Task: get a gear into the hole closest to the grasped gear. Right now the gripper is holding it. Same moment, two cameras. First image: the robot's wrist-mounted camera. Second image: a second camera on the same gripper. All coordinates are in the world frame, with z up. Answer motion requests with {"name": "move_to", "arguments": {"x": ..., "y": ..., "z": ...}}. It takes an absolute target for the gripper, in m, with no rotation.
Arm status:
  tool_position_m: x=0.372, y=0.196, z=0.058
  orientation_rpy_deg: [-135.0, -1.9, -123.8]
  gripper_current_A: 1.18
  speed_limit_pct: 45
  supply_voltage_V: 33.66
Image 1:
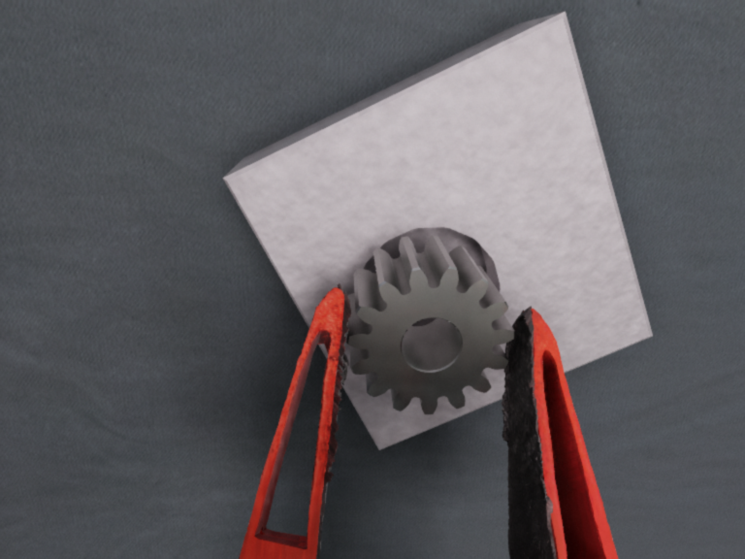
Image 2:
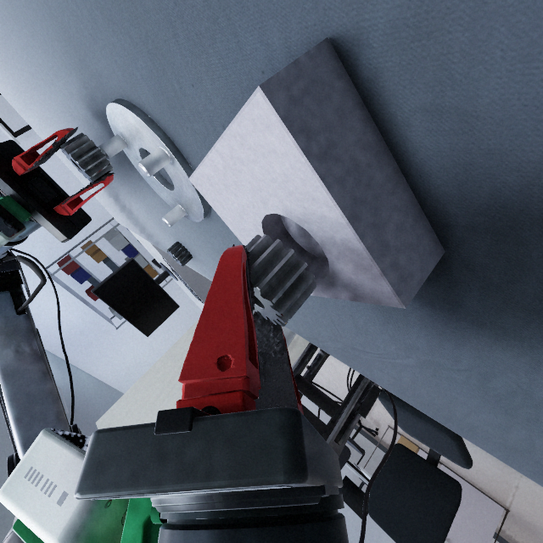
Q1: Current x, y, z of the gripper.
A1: x=0.372, y=0.196, z=0.058
